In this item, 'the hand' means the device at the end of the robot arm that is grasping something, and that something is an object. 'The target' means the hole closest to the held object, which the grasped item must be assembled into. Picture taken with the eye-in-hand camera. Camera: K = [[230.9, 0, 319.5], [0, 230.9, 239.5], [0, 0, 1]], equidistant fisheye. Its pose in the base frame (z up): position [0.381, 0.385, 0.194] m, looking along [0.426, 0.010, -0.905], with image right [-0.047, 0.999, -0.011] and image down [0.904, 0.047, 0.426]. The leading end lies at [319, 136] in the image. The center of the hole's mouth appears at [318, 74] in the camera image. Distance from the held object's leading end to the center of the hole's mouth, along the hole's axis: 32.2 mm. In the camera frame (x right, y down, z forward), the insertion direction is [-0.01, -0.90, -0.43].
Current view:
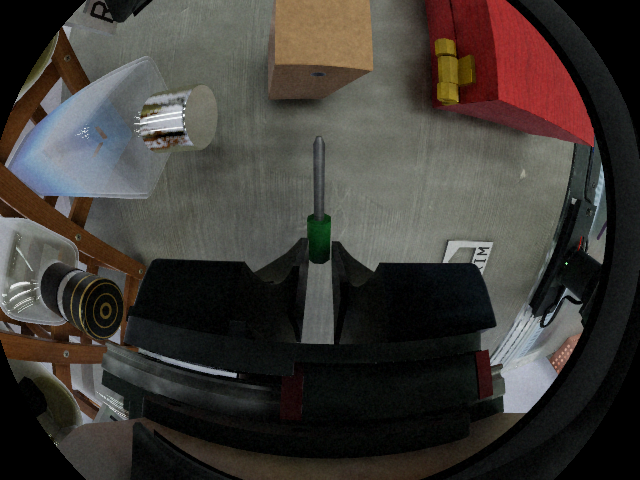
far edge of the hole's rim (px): [318, 76]
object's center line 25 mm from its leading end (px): [319, 181]
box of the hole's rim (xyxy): [311, 72, 325, 76]
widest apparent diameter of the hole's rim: 14 px
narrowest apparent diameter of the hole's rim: 4 px
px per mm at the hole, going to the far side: 0.5
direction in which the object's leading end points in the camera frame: [0.00, -0.80, -0.60]
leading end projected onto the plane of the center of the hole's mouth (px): [318, 74]
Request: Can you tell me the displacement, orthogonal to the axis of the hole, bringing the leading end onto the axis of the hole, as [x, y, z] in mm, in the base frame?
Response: [0.0, 0.0, 0.3]
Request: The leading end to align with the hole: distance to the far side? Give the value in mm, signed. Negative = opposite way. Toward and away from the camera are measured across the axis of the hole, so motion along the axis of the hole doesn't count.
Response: -0.3
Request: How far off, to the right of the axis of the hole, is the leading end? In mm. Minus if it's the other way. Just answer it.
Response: 0.0
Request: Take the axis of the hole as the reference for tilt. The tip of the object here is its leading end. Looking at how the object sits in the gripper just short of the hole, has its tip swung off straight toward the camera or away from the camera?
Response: Its tip has swung 12° toward the camera.
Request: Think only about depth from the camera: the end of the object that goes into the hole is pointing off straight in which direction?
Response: Toward the camera
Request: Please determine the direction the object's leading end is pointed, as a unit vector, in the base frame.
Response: [-0.98, -0.04, 0.20]
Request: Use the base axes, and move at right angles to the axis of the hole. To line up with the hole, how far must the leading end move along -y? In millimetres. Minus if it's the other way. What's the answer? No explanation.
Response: 0.0
